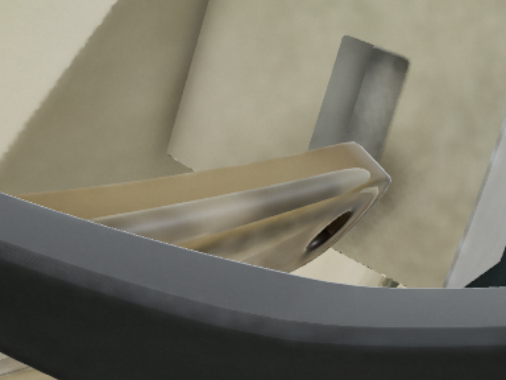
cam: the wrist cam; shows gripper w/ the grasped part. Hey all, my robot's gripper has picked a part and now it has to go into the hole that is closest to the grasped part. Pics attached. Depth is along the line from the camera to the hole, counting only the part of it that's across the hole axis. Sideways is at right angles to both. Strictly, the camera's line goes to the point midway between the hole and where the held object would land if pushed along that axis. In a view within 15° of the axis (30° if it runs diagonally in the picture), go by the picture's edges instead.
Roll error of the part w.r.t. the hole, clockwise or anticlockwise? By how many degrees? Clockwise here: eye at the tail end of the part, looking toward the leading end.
clockwise, 23°
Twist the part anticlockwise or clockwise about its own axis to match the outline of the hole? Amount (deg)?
anticlockwise, 23°
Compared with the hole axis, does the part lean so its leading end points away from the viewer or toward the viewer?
away
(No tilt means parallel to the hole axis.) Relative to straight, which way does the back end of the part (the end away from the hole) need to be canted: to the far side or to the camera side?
Far side
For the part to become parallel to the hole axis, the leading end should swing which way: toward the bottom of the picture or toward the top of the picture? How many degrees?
up, 1°
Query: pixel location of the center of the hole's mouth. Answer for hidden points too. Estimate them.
(352, 122)
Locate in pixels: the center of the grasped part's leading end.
(347, 200)
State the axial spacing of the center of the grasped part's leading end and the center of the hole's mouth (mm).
6 mm
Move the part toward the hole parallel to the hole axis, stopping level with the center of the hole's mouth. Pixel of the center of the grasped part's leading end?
(365, 195)
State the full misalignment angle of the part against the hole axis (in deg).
6°
